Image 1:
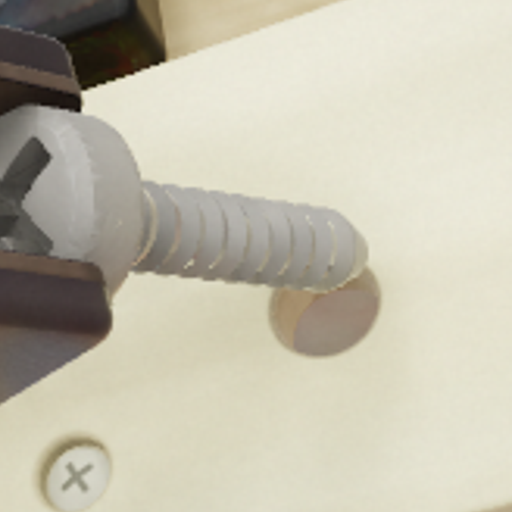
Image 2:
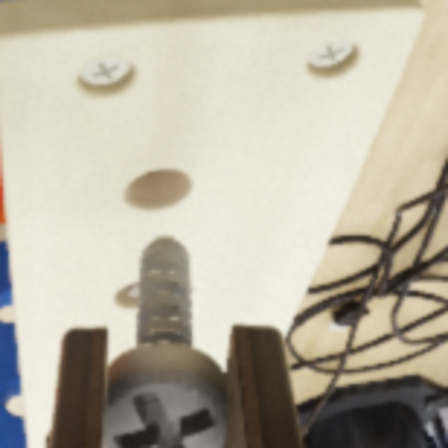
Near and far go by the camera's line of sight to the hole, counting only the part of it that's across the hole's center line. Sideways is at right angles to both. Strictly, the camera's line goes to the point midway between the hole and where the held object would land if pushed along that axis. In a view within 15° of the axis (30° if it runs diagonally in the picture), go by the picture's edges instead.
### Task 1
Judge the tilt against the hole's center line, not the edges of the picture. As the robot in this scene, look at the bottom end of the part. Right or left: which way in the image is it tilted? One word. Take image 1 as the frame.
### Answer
right
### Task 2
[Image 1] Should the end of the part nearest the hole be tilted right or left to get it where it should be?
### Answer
left
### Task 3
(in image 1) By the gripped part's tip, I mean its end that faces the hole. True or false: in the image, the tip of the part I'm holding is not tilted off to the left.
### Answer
True
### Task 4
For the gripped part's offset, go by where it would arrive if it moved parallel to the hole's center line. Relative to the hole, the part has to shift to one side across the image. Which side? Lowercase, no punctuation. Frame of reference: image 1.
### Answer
left
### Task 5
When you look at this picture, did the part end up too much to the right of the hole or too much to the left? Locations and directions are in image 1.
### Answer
right
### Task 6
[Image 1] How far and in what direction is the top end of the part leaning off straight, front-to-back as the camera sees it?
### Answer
5.9° toward the camera
